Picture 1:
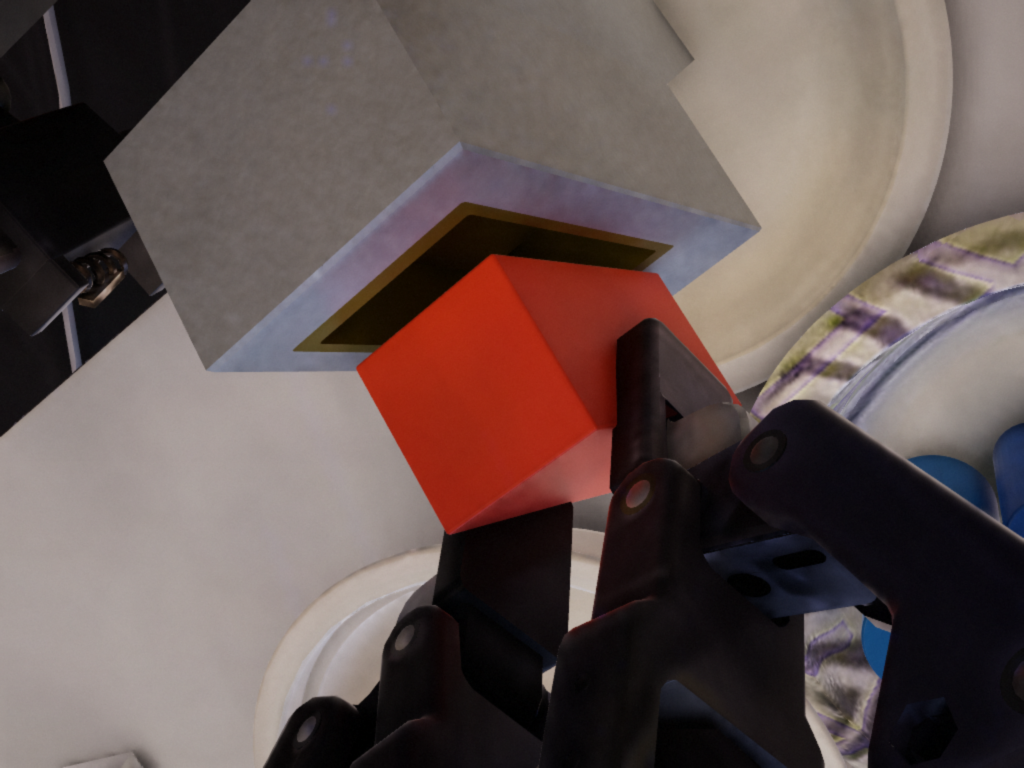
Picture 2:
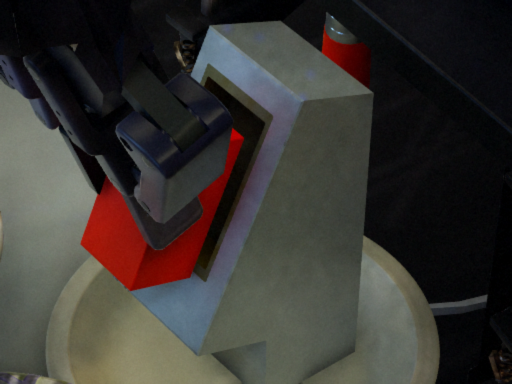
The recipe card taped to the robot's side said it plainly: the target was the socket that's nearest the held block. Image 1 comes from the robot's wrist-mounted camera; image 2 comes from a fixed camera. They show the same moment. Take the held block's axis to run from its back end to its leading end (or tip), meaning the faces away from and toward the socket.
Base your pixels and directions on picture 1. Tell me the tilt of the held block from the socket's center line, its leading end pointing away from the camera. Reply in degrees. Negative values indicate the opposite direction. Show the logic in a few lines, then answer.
Leading end at (520, 314)
20 mm back along its center line: (581, 416)
If it were straight, that would be at (579, 417)
The difference has a component of 0.7 px away from the camera
At about 1.36 px/mm, that's 0.7 / 1.36 = 0.5 mm
Its back end leans asin(0.5 / 20) = 1° that way, so its leading end points towards the camera
Final answer: -1

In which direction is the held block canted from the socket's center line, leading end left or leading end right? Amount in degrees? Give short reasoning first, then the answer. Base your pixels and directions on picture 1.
Leading end at (520, 314)
20 mm back along its center line: (581, 416)
If it were straight, that would be at (579, 417)
The difference has a component of 1.8 px right
At about 6.22 px/mm, that's 1.8 / 6.22 = 0.3 mm
Its back end leans asin(0.3 / 20) = 1° that way, so its leading end points left
Final answer: Left, 1 degree

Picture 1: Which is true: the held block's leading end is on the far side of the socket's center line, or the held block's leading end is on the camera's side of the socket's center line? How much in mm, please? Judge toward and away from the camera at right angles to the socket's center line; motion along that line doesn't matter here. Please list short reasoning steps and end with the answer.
Picture 1: leading end at (520, 314), socket at (504, 292)
Picture 2: leading end at (191, 186), socket at (206, 173)
Let g be the gap along the axis, d the offset away from picture 1's camera, and s the offset to the right in picture 1
s ≈ 0.4 mm
In picture 1 it looks 4.4 mm out along the axis: 0.94 g + 0.33 d = 4.4
In picture 2 it looks 3.6 mm across the axis (down is positive): 0.44 d + 0.9 s = 3.6
Solving: g = 2.1 mm, d = 7.4 mm
Final answer: Far side, 7.4 mm
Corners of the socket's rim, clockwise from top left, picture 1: (318, 343), (468, 214), (656, 250), (530, 348)
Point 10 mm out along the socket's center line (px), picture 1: (534, 344)
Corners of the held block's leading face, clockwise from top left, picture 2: (191, 92), (245, 137), (190, 278), (140, 232)
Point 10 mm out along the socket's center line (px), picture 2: (186, 176)
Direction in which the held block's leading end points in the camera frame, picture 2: [0.69, -0.13, 0.71]
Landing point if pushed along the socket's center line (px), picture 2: (195, 185)
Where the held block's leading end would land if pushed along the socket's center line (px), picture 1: (514, 304)
